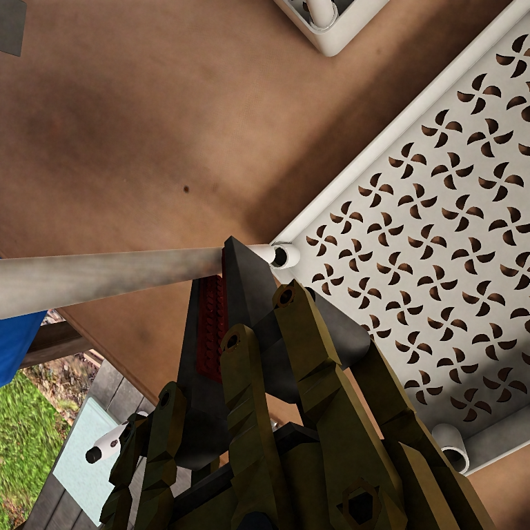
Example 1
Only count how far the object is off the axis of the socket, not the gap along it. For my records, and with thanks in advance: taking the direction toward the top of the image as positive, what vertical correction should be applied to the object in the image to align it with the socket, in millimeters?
-3 mm
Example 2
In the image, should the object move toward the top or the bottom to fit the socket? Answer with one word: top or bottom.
bottom
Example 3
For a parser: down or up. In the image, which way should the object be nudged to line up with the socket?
down
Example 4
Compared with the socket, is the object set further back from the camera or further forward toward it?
Further back
